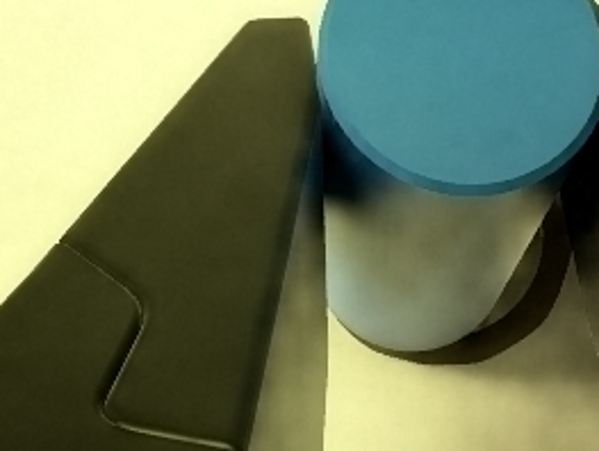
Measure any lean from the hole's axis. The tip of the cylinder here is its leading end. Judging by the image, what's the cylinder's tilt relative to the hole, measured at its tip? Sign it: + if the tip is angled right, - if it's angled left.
-8°
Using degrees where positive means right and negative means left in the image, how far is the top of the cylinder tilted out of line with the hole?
8°
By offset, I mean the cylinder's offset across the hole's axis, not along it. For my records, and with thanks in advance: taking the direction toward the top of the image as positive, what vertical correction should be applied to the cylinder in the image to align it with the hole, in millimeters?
+2.2 mm
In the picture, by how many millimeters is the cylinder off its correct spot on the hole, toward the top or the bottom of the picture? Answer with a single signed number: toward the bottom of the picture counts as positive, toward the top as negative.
+2.2 mm
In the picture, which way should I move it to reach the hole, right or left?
right
